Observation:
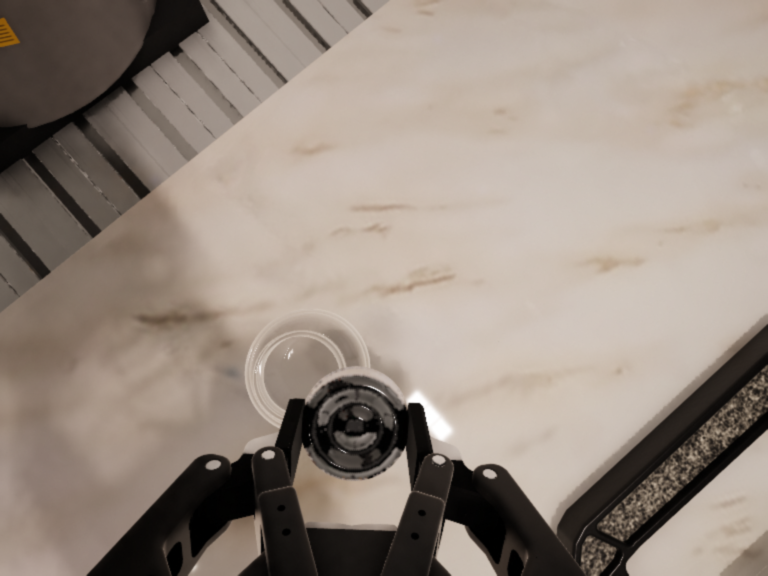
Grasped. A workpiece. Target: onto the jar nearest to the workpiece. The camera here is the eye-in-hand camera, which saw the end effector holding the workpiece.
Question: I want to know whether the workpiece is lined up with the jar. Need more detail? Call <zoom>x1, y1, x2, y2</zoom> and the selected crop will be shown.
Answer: <zoom>190, 240, 520, 570</zoom>
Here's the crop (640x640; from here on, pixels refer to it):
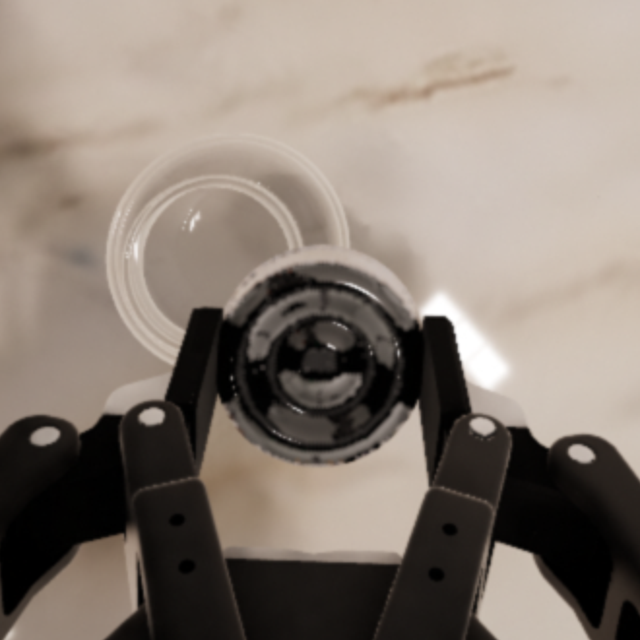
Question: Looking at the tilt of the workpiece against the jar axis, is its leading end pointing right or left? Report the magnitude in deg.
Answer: 0°
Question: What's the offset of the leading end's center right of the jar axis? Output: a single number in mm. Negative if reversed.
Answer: +30
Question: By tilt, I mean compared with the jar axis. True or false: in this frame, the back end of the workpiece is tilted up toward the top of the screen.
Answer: False
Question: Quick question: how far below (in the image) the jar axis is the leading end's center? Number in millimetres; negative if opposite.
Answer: +19
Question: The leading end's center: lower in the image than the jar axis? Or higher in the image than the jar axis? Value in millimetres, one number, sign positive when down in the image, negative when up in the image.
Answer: +19
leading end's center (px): [321, 345]
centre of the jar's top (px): [211, 267]
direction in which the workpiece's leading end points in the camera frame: [-0.06, -0.05, 1.00]
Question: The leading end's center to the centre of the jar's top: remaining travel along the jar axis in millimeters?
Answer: Hard to tell when looking along the axis: about 0 to 20 mm. A side view would help.
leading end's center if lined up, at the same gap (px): [206, 270]
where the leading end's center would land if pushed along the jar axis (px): [321, 339]
